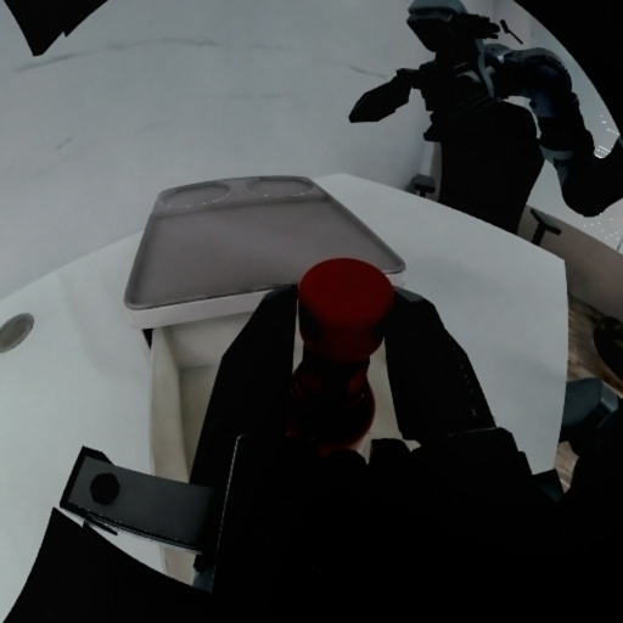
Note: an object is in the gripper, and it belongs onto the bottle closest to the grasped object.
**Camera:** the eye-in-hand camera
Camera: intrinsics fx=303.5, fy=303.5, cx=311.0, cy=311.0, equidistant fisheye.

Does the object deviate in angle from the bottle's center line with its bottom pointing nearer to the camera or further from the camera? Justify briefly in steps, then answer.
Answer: Bottom at (342, 326)
20 mm back along its center line: (347, 286)
If it were straight, that would be at (349, 279)
The difference has a component of 6.6 px nearer to the camera
At about 1.77 px/mm, that's 6.6 / 1.77 = 3.7 mm
Its tail end leans asin(3.7 / 20) = 11° that way, so its bottom points further from the camera
Answer: further
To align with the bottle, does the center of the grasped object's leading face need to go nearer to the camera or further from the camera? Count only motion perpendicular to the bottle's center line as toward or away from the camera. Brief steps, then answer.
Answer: Bottom at (342, 326), bottle at (336, 349)
Gap along the axis ≈ 5.7 mm
Pushed straight on, it lands at (340, 338)
Its miss has a component of 11.9 px further from the camera
Scale that way ≈ 1.96 px/mm
Offset = 11.9 / 1.96 = 6.1 mm
Answer: nearer
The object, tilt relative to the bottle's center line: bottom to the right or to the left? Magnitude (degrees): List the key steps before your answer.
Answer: Bottom at (342, 326)
20 mm back along its center line: (347, 286)
If it were straight, that would be at (349, 279)
The difference has a component of 1.1 px to the left
At about 3.23 px/mm, that's 1.1 / 3.23 = 0.3 mm
Its tail end leans asin(0.3 / 20) = 1° that way, so its bottom points to the right
Answer: right, 1°
